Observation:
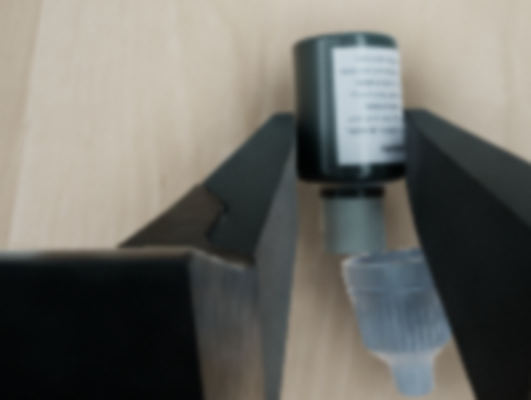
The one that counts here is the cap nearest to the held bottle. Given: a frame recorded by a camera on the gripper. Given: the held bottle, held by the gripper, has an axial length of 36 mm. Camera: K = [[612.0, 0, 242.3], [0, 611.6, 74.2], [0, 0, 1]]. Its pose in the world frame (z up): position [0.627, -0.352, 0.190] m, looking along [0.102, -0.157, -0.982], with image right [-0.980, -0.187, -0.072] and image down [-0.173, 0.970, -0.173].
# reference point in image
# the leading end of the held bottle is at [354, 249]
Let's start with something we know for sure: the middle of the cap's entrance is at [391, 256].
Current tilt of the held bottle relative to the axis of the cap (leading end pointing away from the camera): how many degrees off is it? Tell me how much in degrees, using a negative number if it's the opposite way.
2
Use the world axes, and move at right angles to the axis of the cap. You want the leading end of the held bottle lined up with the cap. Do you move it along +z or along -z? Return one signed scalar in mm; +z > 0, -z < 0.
-0.9
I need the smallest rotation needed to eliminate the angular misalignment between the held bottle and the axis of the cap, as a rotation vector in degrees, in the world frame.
[2, 1, 7]
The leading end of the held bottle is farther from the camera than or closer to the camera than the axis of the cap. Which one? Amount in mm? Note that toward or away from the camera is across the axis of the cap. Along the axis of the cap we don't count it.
Can't tell exactly from this view: somewhere between 5.0 mm closer and 8.0 mm farther. I'd look again from closer, or from another side.
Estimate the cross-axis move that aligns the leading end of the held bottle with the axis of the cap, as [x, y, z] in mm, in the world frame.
[-5.8, -2.0, -0.9]
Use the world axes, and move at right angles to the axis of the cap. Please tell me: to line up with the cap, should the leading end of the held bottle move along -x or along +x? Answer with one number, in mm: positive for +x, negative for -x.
-5.8
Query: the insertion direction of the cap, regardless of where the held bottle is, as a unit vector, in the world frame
[-0.32, 0.95, 0.00]
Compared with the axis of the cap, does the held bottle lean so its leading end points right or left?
left
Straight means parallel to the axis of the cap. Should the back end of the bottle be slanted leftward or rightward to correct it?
It should be slanted leftward.
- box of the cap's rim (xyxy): [349, 249, 435, 264]
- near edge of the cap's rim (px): [393, 262]
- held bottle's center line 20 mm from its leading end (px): [348, 131]
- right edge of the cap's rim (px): [435, 251]
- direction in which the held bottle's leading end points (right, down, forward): [0.03, 0.99, -0.13]
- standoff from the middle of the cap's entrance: 2.1 mm
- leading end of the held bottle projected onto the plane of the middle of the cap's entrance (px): [356, 262]
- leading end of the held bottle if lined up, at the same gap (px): [389, 243]
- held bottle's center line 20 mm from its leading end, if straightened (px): [334, 132]
